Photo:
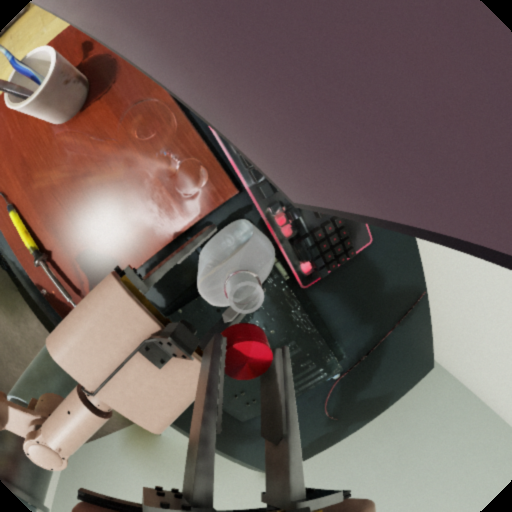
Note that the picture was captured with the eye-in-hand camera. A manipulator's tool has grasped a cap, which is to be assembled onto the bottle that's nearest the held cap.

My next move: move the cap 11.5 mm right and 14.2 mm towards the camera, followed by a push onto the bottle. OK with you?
Yes. It's already straight, so go ahead.
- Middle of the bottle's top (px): (246, 298)
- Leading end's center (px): (242, 343)
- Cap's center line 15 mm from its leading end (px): (246, 359)
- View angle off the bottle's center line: 27.9 degrees
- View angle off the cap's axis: 38.3 degrees
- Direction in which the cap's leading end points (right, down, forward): [-0.20, -0.28, 0.94]
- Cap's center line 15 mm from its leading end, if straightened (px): (246, 359)
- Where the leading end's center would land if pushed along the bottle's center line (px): (236, 319)
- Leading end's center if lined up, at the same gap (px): (254, 319)
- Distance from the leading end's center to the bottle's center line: 18.3 mm
